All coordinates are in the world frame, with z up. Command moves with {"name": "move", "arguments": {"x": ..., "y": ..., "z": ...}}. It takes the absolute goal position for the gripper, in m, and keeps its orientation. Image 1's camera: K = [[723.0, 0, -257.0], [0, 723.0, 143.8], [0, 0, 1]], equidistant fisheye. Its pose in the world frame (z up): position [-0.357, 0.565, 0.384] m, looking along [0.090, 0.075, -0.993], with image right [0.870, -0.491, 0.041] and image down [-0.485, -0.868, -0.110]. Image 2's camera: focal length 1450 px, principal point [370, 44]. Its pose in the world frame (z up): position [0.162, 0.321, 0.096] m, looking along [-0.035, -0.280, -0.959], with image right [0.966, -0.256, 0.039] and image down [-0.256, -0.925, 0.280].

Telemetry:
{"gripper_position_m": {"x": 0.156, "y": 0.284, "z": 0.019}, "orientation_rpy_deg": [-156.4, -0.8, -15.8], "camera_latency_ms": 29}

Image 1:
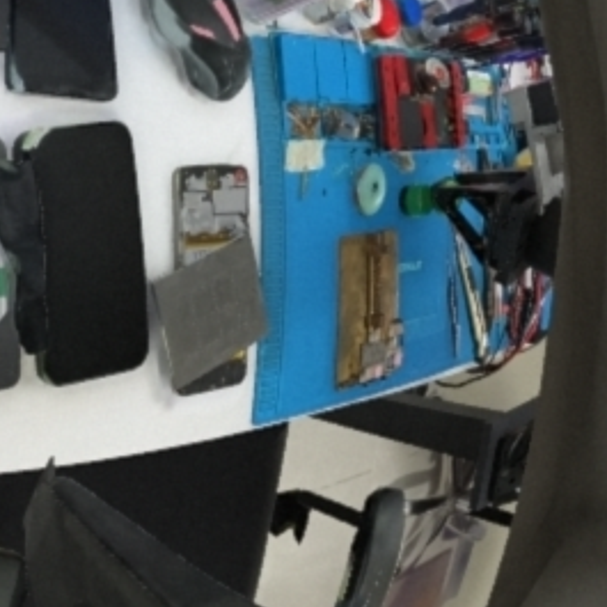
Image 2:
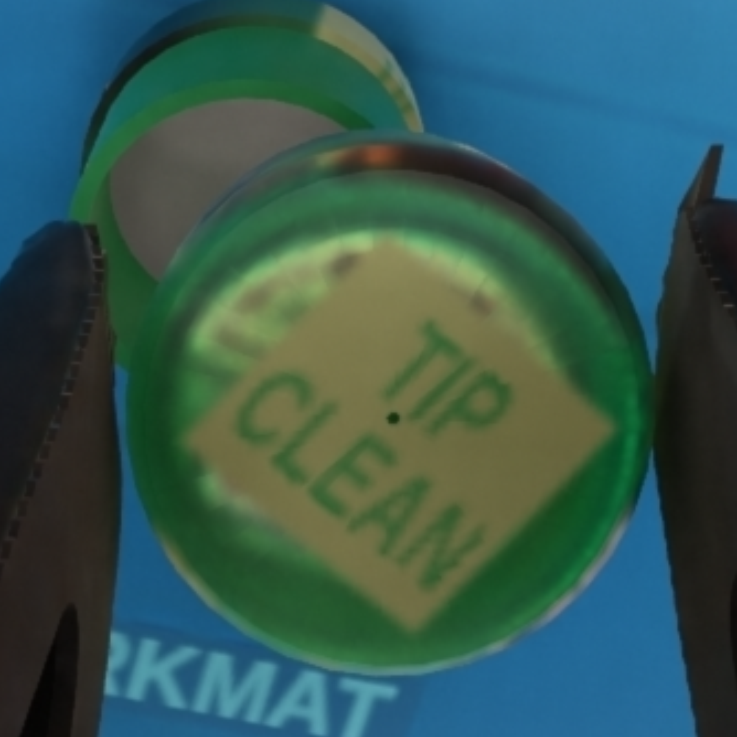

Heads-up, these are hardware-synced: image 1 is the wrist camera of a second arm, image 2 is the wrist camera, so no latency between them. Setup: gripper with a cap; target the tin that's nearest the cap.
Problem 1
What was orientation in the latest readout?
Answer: [-156.4, -0.8, -15.8]
